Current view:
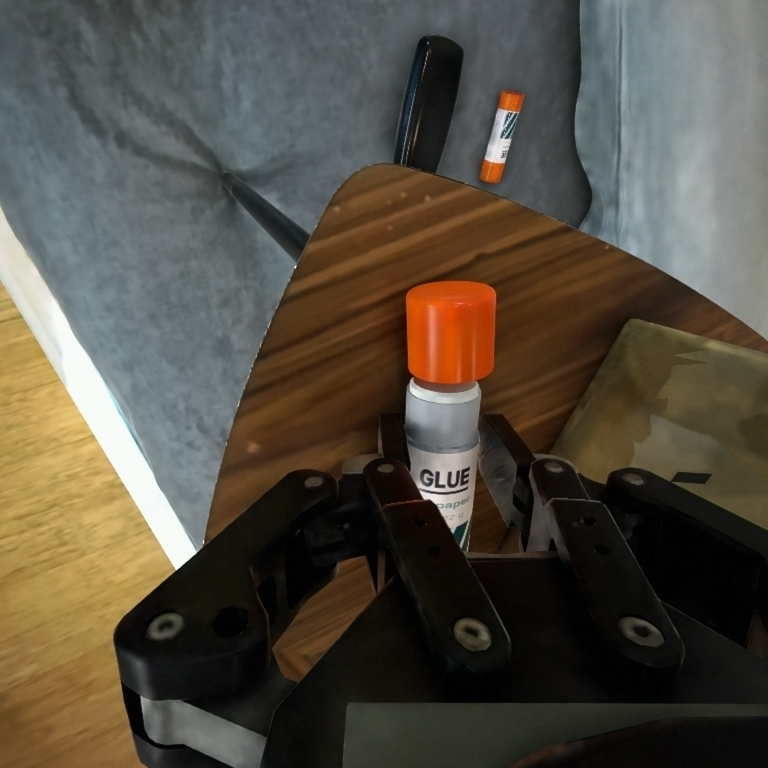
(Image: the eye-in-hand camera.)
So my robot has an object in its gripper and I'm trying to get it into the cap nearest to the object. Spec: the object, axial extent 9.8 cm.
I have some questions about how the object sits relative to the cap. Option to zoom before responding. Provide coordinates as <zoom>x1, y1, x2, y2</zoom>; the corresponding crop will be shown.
<zoom>330, 290, 580, 540</zoom>
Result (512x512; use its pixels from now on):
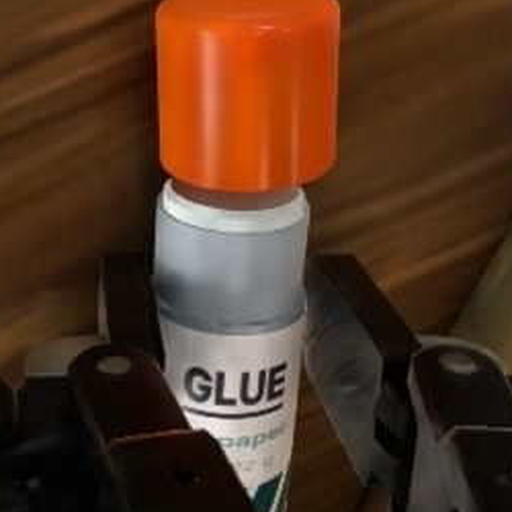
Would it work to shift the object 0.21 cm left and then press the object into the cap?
Not yet. That move goes the wrong way. Tilt the object's rear end 4 degrees right and 2 degrees away from the camera, pivoting on its leading end. Shift the object 0.21 cm right. Then push it straight in.
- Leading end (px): [234, 184]
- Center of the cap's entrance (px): [247, 157]
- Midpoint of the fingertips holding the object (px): [219, 303]
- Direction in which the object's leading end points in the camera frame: [0.02, -0.93, -0.38]
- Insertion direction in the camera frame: [-0.06, -0.91, -0.40]
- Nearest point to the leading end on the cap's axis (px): [247, 183]
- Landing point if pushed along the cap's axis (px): [234, 158]
